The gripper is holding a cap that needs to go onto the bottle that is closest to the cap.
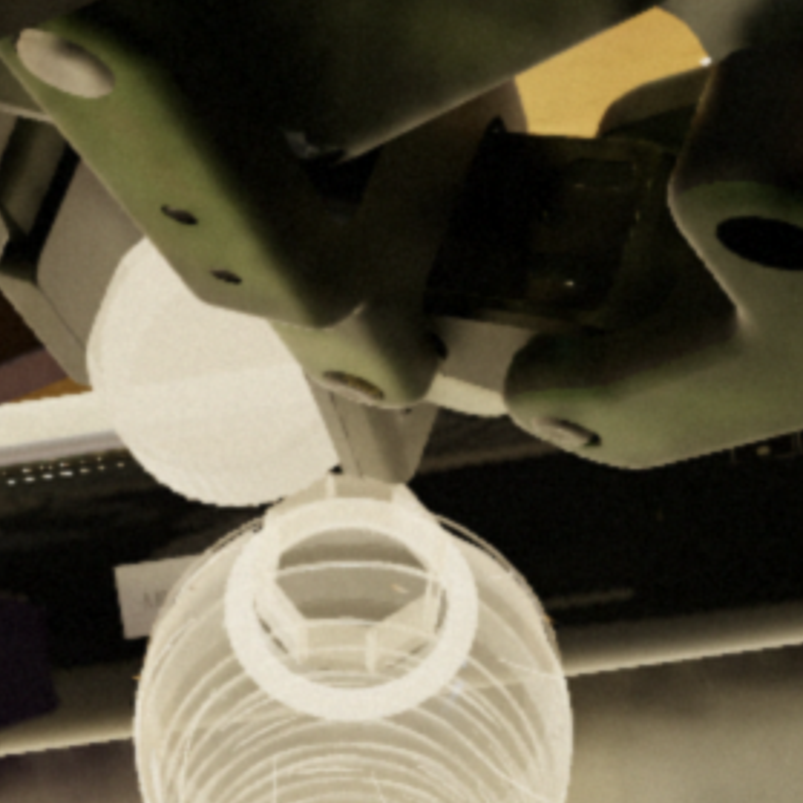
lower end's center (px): (243, 377)
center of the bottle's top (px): (351, 553)
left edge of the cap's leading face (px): (113, 390)
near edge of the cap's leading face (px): (253, 506)
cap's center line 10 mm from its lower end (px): (226, 347)
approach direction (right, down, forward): [0.12, 0.50, 0.86]
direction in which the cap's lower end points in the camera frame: [0.26, 0.21, 0.94]
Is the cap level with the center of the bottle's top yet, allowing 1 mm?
no
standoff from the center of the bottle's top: 3.01 cm
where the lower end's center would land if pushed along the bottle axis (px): (255, 522)
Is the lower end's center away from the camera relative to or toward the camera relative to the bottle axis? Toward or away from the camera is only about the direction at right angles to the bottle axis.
away
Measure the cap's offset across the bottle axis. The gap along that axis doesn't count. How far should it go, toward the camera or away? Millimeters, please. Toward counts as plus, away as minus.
+5.0 mm
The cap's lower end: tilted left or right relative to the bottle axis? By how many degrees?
right, 8 degrees
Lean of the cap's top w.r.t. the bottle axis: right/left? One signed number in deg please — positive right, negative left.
-8
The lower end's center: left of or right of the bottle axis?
left
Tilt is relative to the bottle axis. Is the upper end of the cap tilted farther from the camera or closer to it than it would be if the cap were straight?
closer
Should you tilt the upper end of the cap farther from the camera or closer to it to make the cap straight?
farther
